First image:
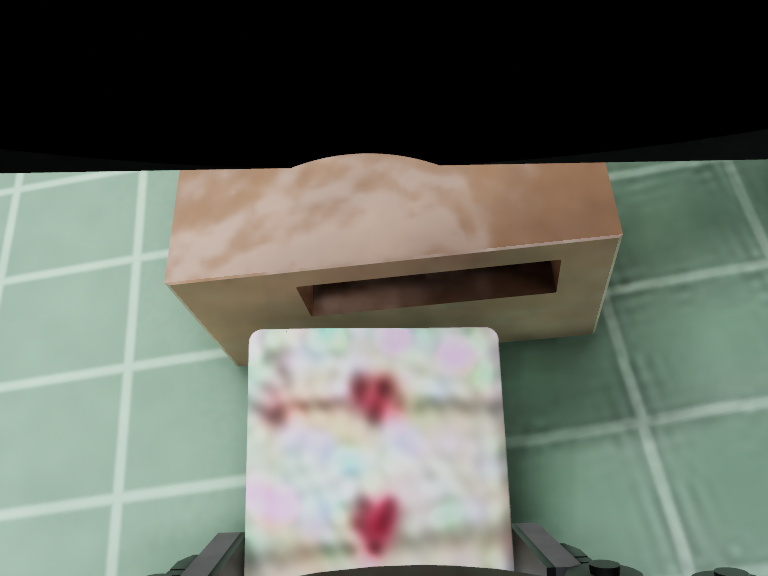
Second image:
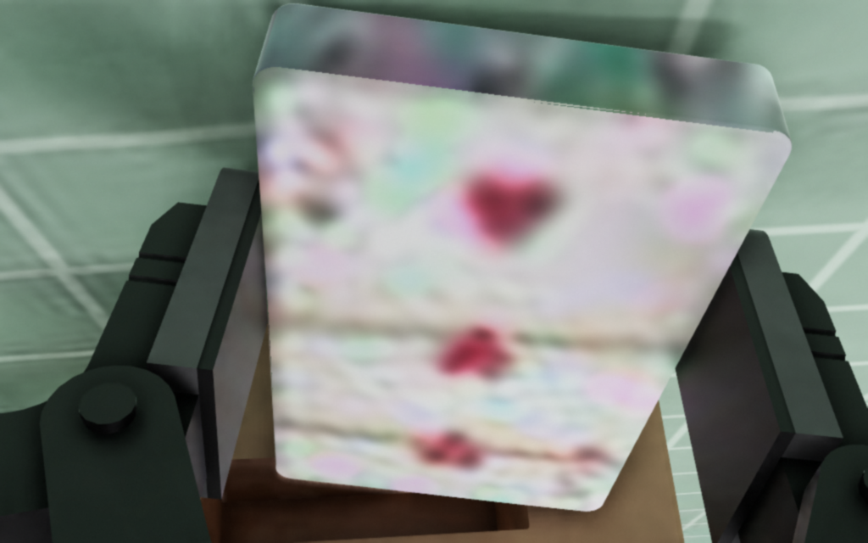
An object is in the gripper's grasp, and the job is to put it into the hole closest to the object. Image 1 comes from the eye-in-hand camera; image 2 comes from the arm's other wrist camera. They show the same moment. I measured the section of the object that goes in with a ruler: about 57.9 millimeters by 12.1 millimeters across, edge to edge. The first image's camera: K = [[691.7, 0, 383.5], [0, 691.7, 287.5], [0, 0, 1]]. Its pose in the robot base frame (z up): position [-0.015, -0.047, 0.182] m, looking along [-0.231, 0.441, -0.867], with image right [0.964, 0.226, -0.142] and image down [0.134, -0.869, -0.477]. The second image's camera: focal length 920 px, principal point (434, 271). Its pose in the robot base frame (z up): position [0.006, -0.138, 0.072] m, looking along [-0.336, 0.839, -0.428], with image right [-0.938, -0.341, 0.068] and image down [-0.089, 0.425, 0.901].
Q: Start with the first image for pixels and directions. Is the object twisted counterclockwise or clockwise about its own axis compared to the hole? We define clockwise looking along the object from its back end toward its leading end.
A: Clockwise

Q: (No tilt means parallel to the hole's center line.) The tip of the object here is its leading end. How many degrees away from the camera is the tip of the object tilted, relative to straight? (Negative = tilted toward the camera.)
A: -15°

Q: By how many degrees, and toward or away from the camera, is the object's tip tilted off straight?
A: 15 degrees, toward the camera.

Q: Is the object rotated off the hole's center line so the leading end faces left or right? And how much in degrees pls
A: Right, 1°

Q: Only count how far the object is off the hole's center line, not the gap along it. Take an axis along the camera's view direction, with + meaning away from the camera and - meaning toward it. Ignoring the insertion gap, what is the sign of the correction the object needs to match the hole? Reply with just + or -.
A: -

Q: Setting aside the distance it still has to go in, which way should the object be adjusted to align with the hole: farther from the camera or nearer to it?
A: Nearer
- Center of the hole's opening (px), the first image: (428, 289)
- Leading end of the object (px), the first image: (372, 331)
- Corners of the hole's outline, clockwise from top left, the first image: (295, 286), (561, 259), (556, 292), (311, 316)
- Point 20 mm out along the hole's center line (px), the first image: (434, 366)
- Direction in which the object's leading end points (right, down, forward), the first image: [-0.03, -0.97, 0.24]
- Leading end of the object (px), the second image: (441, 466)
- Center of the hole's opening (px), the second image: (362, 495)
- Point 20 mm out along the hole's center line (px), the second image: (364, 469)
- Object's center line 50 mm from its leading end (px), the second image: (481, 292)
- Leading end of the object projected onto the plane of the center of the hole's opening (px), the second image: (437, 477)
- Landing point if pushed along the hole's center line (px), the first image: (372, 300)
